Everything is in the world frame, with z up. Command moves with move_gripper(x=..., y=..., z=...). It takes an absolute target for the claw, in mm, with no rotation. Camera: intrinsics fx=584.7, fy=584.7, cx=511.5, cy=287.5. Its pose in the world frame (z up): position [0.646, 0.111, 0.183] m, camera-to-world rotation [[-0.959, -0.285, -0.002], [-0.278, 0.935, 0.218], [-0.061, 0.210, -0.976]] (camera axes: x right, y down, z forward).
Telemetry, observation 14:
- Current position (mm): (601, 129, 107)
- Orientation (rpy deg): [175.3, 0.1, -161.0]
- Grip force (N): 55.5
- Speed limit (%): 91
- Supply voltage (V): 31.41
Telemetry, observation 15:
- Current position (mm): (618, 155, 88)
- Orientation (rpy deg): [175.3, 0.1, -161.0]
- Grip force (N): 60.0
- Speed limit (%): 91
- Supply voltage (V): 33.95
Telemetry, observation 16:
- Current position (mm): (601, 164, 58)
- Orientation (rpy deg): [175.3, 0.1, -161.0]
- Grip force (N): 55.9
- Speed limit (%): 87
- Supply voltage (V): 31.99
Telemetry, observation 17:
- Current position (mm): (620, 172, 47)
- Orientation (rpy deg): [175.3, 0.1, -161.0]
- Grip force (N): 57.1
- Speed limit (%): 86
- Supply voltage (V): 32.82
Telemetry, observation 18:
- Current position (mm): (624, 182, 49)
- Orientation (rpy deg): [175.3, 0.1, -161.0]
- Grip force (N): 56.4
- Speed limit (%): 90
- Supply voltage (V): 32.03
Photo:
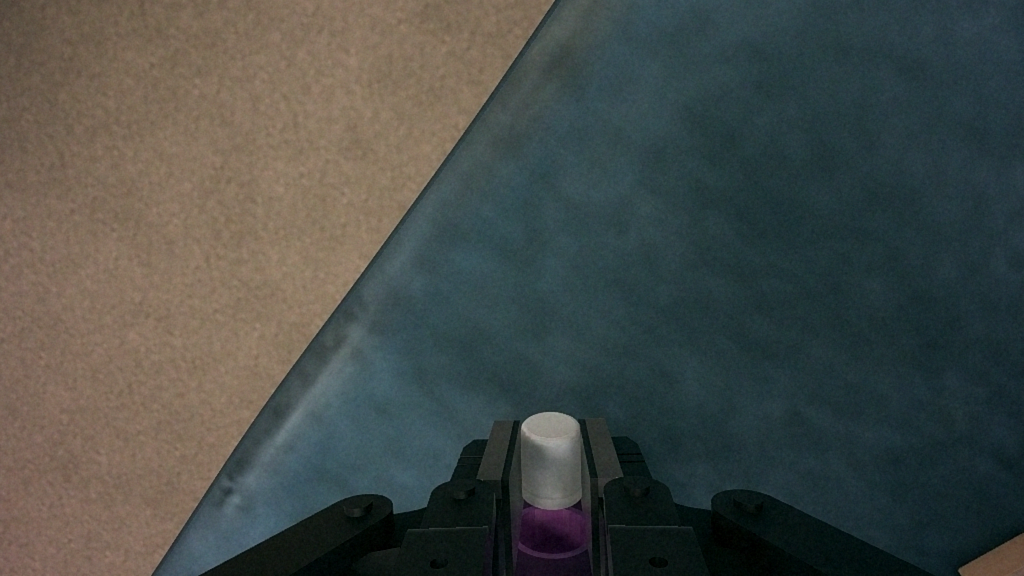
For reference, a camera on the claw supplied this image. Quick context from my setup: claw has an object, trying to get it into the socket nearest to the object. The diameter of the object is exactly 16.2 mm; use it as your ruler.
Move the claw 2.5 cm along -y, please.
move_gripper(x=624, y=157, z=49)

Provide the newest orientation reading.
[175.3, 0.1, -161.0]

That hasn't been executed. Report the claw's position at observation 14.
(601, 129, 107)

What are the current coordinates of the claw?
(624, 182, 49)
